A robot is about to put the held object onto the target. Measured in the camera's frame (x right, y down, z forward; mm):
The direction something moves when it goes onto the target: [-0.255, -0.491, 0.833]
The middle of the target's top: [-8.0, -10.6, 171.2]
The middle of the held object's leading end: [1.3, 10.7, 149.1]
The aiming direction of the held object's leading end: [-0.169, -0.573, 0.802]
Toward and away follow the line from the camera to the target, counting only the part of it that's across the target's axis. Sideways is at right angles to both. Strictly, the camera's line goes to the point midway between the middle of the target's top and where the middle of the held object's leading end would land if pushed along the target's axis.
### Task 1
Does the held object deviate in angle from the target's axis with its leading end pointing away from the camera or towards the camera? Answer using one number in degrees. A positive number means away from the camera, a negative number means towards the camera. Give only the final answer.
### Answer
-3
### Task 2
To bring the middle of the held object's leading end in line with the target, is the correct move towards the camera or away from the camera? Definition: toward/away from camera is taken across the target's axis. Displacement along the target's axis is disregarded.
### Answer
towards
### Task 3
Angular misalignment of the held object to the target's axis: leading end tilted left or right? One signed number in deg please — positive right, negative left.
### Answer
+6
